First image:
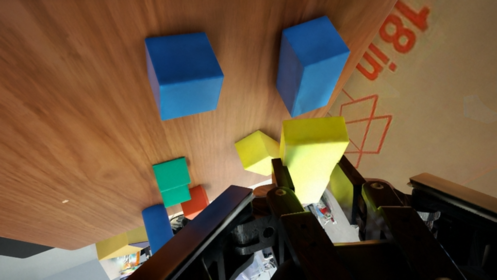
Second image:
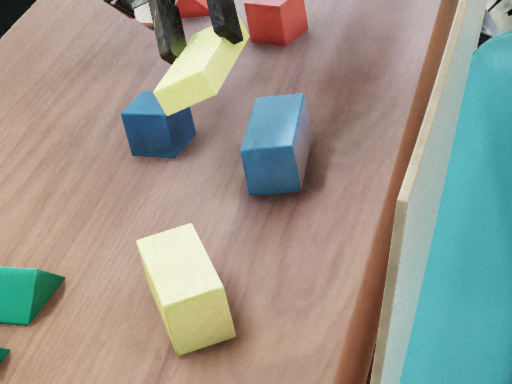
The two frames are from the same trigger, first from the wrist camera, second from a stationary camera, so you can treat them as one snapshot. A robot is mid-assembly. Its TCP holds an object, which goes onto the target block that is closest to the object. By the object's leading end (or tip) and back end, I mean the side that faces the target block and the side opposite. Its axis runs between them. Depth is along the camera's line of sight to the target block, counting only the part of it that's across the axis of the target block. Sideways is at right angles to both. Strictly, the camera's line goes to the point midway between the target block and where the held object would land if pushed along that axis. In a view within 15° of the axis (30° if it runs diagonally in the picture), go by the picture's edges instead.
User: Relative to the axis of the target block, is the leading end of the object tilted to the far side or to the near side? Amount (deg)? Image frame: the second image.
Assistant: Near side, 11°

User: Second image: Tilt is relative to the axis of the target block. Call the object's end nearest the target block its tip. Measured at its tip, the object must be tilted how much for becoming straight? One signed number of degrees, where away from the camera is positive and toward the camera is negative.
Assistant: +11°

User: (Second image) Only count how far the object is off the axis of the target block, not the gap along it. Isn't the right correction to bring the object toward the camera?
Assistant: No

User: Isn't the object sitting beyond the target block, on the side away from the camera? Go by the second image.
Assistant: No

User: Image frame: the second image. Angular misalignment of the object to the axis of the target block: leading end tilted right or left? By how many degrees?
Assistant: Right, 16°
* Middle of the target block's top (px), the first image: (317, 89)
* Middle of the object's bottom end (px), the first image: (302, 158)
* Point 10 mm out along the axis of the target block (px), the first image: (324, 102)
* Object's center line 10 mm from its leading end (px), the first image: (304, 173)
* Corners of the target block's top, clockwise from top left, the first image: (304, 67), (352, 51), (327, 105), (290, 118)
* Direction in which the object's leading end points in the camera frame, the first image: [-0.06, -0.87, 0.49]
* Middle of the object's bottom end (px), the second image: (210, 74)
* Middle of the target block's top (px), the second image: (273, 120)
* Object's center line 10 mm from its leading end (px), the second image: (201, 58)
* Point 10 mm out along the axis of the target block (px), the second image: (269, 104)
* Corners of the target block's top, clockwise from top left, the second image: (255, 97), (305, 92), (292, 145), (238, 150)
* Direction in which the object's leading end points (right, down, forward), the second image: [0.46, 0.83, 0.32]
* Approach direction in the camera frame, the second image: [0.18, 0.84, 0.51]
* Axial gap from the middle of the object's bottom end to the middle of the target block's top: 35.6 mm
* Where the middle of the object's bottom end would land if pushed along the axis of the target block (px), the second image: (224, 133)
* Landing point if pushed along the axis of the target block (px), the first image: (278, 110)
